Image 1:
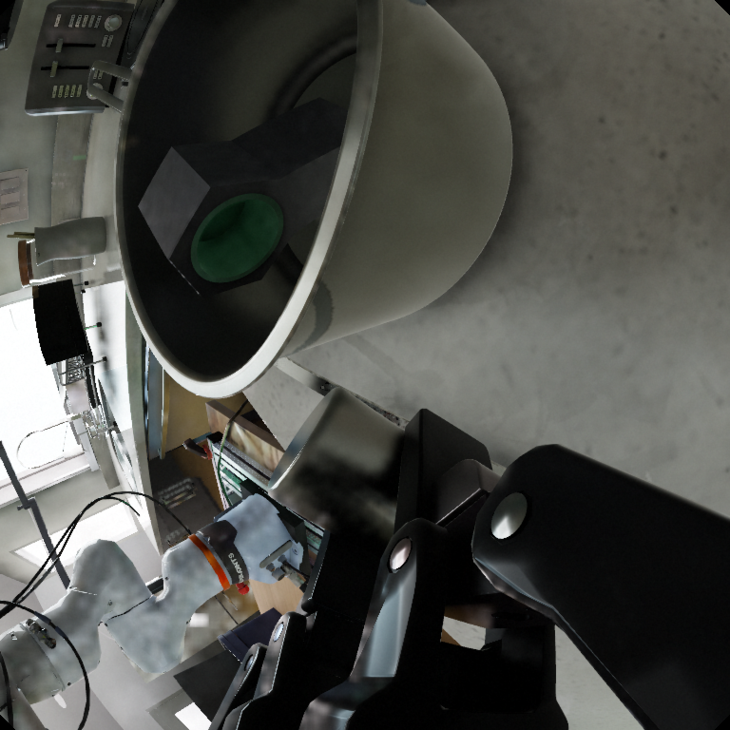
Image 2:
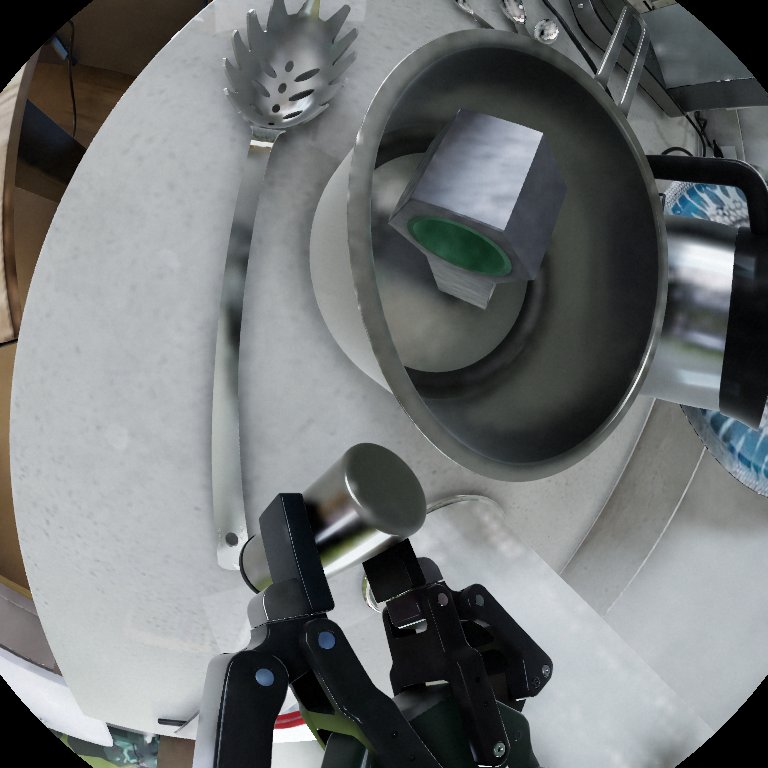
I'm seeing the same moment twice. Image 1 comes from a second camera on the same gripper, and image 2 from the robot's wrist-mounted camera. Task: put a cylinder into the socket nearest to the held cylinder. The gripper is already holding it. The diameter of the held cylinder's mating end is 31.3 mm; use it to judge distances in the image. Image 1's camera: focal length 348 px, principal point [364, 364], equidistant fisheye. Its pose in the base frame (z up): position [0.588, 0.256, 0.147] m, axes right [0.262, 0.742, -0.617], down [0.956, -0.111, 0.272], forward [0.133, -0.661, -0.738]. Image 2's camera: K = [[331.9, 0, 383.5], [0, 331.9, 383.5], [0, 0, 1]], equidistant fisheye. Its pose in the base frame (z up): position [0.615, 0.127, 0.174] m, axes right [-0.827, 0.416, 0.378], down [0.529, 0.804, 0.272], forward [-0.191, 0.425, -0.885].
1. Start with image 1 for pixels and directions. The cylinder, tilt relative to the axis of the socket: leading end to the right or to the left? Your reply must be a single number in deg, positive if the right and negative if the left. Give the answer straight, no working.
-15

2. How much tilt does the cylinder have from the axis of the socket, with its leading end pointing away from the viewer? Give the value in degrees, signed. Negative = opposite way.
-23

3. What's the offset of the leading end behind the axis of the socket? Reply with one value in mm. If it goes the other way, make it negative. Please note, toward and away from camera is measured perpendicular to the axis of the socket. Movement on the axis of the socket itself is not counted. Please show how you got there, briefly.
Image 1: leading end at [299, 438], socket at [239, 240]
Image 2: leading end at [390, 485], socket at [458, 248]
Let g be the gap along the axis, d the offset away from image 1's camera, and s the offset to the right in image 1
s ≈ -22.5 mm
In image 1 it looks 41.6 mm out along the axis: 0.7 g + 0.71 d + 0.08 s = 41.6
In image 2 it looks 11.2 mm across the axis (right is positive): -0.98 d + 0.22 s = 11.2
Solving: g = 78.7 mm, d = -16.5 mm
=> -16.5
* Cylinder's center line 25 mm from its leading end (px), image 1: [383, 490]
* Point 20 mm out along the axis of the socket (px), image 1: [265, 269]
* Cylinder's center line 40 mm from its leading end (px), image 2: [318, 536]
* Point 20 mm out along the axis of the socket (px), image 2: [436, 296]
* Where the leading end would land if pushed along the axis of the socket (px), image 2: [506, 237]
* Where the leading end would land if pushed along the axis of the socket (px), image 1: [171, 253]

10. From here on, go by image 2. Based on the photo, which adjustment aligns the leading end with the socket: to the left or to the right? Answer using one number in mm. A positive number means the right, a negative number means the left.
-12.6
